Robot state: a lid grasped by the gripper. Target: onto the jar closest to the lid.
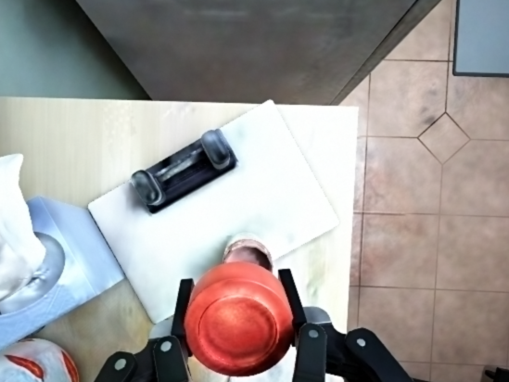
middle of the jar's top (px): (248, 269)
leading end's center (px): (238, 308)
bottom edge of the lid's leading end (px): (238, 351)
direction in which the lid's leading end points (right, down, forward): [0.02, -0.19, 0.98]
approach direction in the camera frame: [0.02, -0.03, 1.00]
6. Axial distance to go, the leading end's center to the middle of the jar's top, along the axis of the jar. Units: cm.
Hard to tell when looking along the axis: roughly 9.90 to 12.60 cm. A look from the side would settle it.
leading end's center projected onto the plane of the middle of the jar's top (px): (238, 264)
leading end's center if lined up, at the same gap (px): (255, 317)
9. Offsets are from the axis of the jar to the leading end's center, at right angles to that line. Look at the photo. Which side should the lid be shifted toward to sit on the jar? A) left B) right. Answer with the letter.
B
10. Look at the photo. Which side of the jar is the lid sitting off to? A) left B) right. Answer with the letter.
A
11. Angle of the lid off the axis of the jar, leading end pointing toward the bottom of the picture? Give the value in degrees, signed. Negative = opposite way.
-9.6
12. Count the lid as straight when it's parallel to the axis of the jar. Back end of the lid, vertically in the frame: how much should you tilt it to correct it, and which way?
9.6°, up
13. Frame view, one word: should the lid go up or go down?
down
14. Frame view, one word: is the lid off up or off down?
up
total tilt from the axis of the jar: 9.6 degrees
